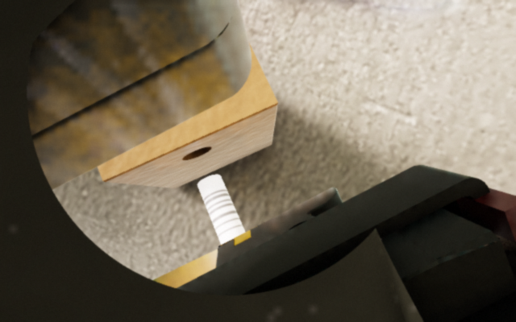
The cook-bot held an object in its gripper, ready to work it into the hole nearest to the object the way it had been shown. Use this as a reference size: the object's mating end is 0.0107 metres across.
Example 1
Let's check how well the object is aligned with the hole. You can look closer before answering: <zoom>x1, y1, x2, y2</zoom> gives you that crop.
<zoom>130, 100, 280, 250</zoom>
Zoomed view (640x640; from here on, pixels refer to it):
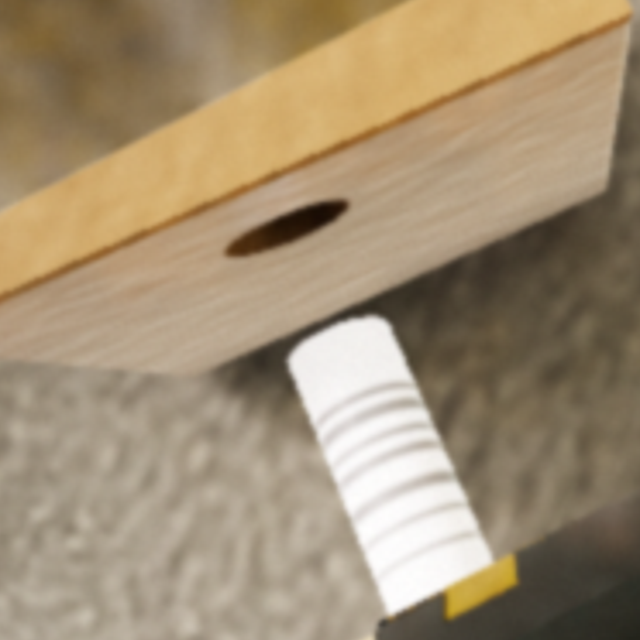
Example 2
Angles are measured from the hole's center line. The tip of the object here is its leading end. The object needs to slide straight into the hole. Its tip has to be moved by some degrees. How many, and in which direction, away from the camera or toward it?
14 degrees, toward the camera.
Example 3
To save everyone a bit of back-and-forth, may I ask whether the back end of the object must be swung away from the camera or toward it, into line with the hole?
Away
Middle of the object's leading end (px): (339, 344)
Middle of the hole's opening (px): (287, 228)
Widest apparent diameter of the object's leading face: 108 px
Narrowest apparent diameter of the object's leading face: 38 px
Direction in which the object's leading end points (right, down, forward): [-0.42, -0.84, 0.35]
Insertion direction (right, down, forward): [-0.41, -0.90, 0.12]
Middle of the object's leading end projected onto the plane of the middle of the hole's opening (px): (289, 230)
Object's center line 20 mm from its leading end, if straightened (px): (418, 526)
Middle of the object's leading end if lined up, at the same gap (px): (338, 344)
